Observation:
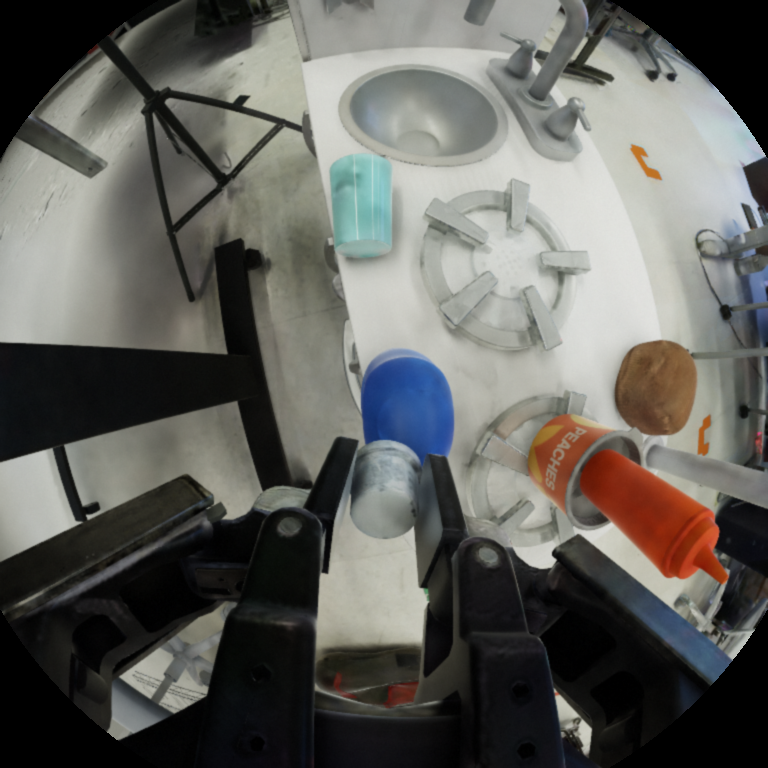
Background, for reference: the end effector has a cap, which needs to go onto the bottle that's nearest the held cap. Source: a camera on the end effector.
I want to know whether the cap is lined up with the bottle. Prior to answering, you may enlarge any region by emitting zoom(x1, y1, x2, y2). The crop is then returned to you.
zoom(320, 390, 480, 550)
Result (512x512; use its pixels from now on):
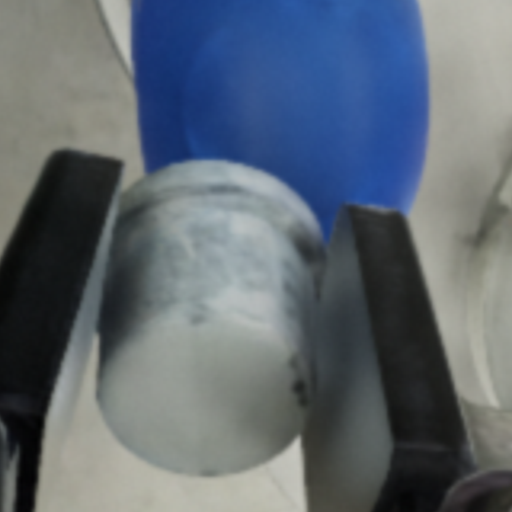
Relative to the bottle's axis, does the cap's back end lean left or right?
left
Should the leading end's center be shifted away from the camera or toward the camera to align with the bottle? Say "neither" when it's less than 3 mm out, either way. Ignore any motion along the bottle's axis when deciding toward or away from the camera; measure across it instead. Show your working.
Leading end at (209,264), bottle at (298,155)
Gap along the axis ≈ 9.9 mm
Pushed straight on, it lands at (208,237)
Its miss has a component of 60.6 px away from the camera
Scale that way ≈ 8.17 px/mm
Offset = 60.6 / 8.17 = 7.4 mm
=> toward
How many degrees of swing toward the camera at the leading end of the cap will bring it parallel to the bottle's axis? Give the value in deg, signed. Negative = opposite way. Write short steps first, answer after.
If it were straight, the cap would be seen about 19° from end-on
It's seen about 30° from end-on
Its back end leans 30 - 19 = 11° away from the camera, so its leading end points toward the camera
=> -11
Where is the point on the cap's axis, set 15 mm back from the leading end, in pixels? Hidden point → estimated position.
(207,342)
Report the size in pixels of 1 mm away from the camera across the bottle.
8.3
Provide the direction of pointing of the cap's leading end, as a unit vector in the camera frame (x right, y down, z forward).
[0.02, -0.23, 0.97]
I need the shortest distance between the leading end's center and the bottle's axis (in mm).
14.5
